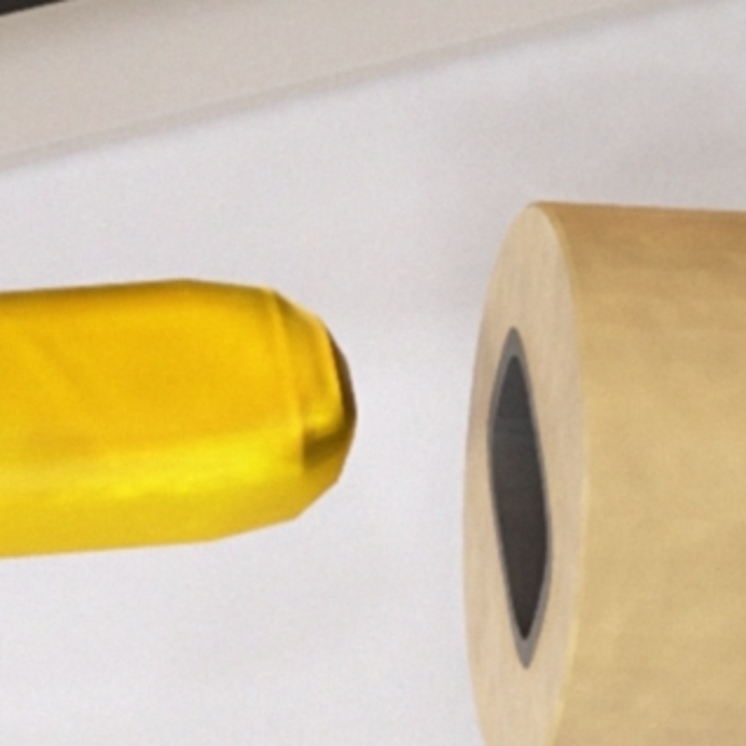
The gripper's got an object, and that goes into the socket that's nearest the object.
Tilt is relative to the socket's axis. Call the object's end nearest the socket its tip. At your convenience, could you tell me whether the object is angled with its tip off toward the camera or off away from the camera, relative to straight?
Toward
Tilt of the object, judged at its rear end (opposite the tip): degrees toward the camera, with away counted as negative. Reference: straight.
-3°
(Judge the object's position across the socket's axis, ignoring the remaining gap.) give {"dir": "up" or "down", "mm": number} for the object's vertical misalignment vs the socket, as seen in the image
{"dir": "up", "mm": 9.2}
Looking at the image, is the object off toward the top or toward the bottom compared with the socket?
It's off toward the top of the image.
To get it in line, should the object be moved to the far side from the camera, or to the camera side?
To the far side from the camera, 4.8 mm.
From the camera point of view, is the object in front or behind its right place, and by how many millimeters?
In front, 4.8 mm
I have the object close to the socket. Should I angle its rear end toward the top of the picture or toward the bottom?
Top
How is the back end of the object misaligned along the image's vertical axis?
Tilted down
